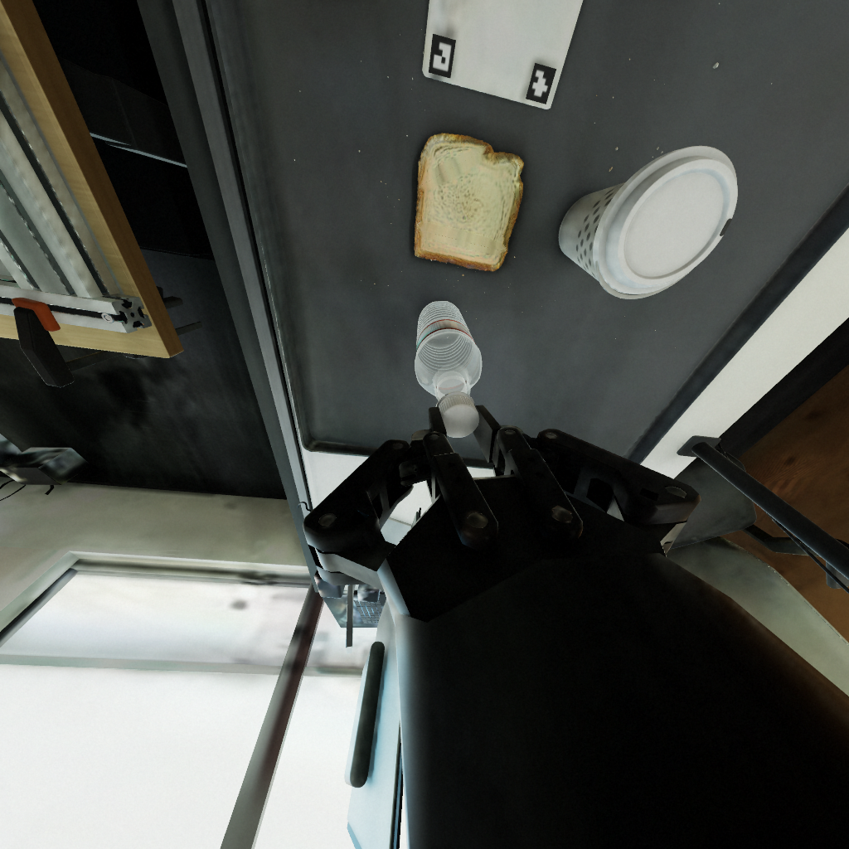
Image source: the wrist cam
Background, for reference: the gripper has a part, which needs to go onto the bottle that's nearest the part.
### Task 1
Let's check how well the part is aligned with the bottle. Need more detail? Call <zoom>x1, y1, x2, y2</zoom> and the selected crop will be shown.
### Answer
<zoom>410, 330, 510, 430</zoom>
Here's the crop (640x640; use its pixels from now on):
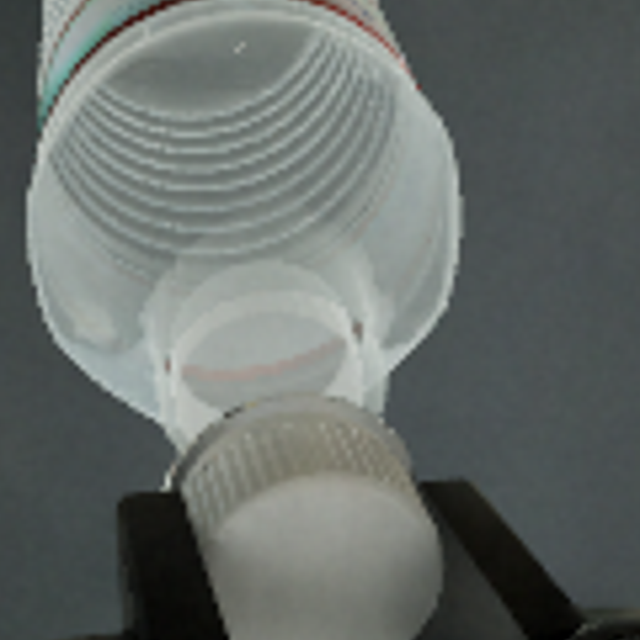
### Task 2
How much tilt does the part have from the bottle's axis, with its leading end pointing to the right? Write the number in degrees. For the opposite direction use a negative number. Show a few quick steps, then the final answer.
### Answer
Leading end at (286, 506)
10 mm back along its center line: (305, 556)
If it were straight, that would be at (295, 560)
The difference has a component of 11.1 px to the right
At about 10.02 px/mm, that's 11.1 / 10.02 = 1.1 mm
Its back end leans asin(1.1 / 10) = 6° that way, so its leading end points to the left
Answer: -6
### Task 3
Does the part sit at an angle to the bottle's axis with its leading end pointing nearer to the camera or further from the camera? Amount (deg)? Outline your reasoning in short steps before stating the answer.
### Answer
If it were straight, the part would be seen about 34° from end-on
It's seen about 33° from end-on
Its back end leans 34 - 33 = 1° nearer to the camera, so its leading end points further from the camera
Answer: Further, 1°
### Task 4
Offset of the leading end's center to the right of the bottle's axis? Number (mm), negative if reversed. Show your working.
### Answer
Leading end at (286, 506), bottle at (268, 396)
Gap along the axis ≈ 21.5 mm
Pushed straight on, it lands at (270, 405)
Its miss has a component of 0.4 px to the right
Scale that way ≈ 8.68 px/mm
Offset = 0.4 / 8.68 = 0.0 mm
Answer: 0.0
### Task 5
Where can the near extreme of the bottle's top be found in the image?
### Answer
(255, 311)
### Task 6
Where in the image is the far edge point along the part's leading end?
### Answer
(303, 608)
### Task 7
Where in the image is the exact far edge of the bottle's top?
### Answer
(281, 476)
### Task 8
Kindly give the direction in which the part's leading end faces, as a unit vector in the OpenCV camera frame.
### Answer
[-0.09, -0.56, 0.83]
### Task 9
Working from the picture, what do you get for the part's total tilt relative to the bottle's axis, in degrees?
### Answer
6°
